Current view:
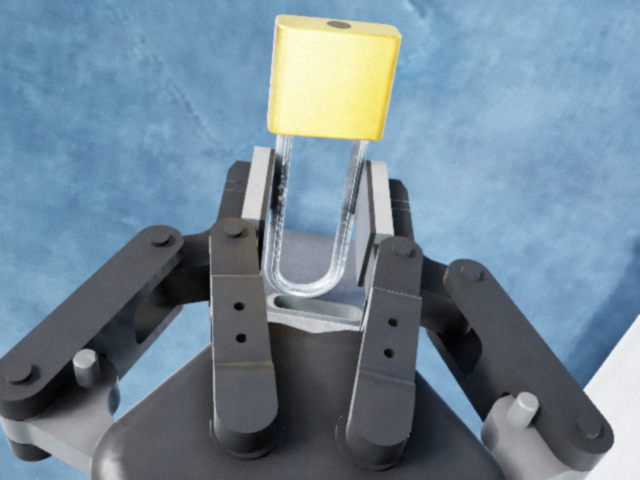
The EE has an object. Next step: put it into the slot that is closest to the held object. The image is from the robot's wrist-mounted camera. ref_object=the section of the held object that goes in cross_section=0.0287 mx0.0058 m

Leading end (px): (300, 296)
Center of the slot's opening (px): (314, 306)
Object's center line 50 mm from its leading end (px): (316, 177)
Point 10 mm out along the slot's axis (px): (318, 285)
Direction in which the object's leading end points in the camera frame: [-0.12, 0.83, 0.55]
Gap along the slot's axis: 0.002 m
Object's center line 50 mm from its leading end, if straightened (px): (318, 178)
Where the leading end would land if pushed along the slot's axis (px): (299, 301)
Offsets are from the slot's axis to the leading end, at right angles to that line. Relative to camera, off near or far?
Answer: Far
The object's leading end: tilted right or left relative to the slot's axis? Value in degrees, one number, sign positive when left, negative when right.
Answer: -0.8
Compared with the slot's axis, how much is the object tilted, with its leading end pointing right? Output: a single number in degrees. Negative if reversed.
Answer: +0.8
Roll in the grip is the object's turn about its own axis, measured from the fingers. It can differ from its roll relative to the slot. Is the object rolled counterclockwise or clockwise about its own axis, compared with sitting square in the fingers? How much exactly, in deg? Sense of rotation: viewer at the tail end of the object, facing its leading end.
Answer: Counterclockwise, 6.2 deg
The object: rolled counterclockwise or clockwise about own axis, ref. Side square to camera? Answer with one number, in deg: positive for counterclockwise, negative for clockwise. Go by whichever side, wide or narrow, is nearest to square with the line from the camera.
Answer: +9.4
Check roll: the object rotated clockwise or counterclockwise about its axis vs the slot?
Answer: Counterclockwise
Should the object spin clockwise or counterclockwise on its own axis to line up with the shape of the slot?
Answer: Clockwise
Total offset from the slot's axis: 0.006 m
